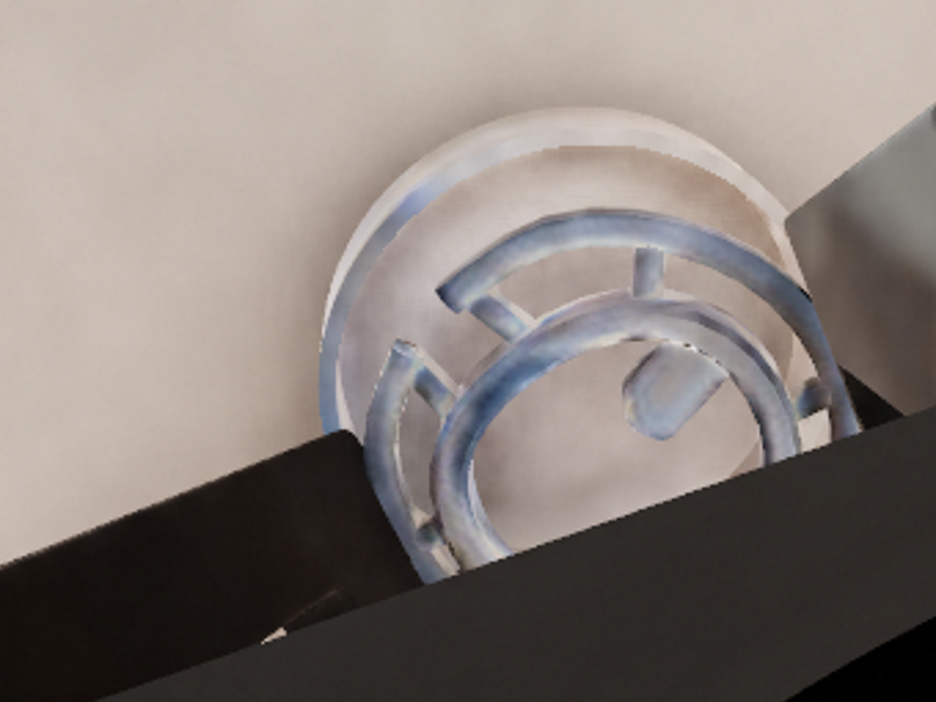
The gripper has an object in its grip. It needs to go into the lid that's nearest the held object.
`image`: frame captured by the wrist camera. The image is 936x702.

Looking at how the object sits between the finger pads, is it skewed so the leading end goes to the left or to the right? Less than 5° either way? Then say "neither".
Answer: neither

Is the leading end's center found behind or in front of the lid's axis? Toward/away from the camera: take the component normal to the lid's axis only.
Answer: In front

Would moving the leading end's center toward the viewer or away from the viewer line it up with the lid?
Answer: Away

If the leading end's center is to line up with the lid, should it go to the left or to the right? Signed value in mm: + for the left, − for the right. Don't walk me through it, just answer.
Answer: -0.5

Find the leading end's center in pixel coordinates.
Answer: [606, 449]

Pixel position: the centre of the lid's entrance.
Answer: [586, 383]

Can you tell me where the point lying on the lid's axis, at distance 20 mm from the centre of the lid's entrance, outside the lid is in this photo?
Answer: [630, 492]

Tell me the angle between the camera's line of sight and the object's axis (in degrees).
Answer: 28

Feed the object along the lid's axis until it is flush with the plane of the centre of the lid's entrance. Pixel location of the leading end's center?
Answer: [571, 360]
